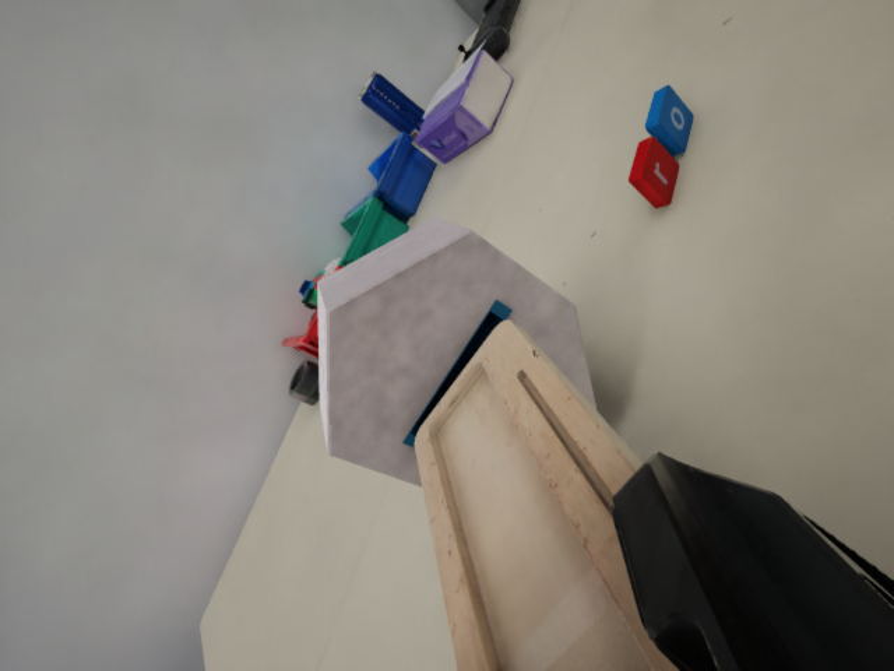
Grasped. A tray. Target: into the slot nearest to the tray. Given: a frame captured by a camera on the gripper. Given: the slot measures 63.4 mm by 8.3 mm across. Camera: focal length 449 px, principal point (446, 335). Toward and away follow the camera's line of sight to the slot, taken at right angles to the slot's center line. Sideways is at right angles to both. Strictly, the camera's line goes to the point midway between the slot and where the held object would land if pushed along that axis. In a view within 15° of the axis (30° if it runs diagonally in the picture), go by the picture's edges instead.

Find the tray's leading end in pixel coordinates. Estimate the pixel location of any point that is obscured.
(464, 382)

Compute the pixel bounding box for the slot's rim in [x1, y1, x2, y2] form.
[410, 311, 504, 439]

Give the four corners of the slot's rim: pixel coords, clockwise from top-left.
(490, 311), (504, 320), (425, 439), (410, 433)

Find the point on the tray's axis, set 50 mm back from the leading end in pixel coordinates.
(501, 465)

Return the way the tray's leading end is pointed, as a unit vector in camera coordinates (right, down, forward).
[-0.18, -0.40, 0.90]

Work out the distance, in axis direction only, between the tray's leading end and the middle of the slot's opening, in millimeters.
15.7 mm

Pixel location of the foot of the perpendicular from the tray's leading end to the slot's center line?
(470, 393)

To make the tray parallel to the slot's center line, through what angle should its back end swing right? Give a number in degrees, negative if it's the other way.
8

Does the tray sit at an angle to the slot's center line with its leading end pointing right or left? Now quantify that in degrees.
right, 8 degrees

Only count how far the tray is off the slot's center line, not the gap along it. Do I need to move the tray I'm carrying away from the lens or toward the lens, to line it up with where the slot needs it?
I need to move it away from the lens.

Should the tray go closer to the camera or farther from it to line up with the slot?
Farther
